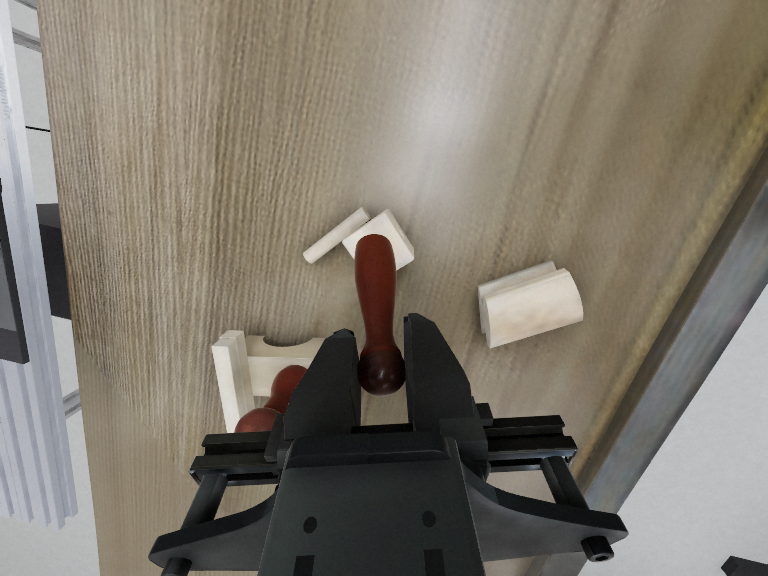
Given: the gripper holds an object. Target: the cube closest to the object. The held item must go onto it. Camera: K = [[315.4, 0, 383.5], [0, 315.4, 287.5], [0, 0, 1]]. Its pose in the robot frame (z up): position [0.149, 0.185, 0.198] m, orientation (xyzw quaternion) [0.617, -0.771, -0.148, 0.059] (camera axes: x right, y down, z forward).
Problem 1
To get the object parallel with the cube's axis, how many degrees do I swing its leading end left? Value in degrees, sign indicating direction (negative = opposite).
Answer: -8

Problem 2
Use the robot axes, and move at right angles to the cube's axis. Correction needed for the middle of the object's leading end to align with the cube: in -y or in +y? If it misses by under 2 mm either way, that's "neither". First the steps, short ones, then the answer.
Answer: Move right ≈ -0.2 mm, along [-0.23, -0.97, 0.00]
Move down in the image ≈ 5.5 mm, along [-0.97, 0.23, 0.00]
y: -0.2 × -0.97 + 5.5 × 0.23 = 1.5 mm
Answer: neither

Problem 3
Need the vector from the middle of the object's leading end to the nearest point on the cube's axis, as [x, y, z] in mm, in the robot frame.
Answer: [-5.3, 1.5, 0.0]

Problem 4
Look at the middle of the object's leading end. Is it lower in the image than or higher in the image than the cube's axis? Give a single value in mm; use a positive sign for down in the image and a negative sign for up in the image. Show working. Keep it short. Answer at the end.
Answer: Leading end at (373, 246), cube at (377, 250)
Gap along the axis ≈ 19.4 mm
Pushed straight on, it lands at (378, 240)
Its miss has a component of 10.2 px up in the image
Scale that way ≈ 1.83 px/mm
Offset = 10.2 / 1.83 = 5.6 mm
Answer: -5.6

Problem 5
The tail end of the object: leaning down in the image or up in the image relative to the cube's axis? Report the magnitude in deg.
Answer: Down, 34°

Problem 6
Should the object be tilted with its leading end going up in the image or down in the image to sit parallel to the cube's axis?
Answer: Down

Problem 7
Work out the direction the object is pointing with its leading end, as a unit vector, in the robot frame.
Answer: [0.58, 0.00, -0.81]

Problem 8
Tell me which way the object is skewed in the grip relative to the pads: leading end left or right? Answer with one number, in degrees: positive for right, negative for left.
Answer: -2

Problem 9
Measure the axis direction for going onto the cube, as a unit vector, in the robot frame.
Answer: [0.00, 0.00, -1.00]
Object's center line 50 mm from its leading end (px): (379, 338)
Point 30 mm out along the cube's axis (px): (370, 262)
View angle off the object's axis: 45°
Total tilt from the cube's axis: 36°
